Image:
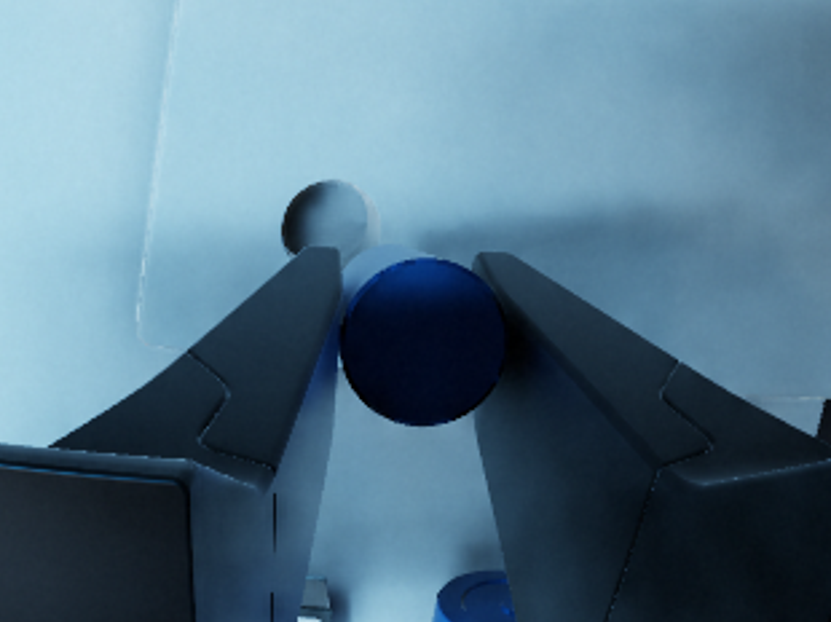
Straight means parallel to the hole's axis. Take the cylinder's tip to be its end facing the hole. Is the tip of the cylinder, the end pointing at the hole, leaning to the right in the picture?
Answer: Yes
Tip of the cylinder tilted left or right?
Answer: Right
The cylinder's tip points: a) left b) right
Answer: b
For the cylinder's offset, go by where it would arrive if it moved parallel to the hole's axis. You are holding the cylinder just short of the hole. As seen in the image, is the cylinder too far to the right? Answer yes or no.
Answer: Yes
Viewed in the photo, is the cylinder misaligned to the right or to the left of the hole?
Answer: Right
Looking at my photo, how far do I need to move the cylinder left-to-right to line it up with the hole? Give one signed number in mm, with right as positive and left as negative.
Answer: -5 mm
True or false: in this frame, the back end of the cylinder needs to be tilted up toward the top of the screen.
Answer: False
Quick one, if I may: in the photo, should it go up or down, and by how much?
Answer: Up, 6 mm
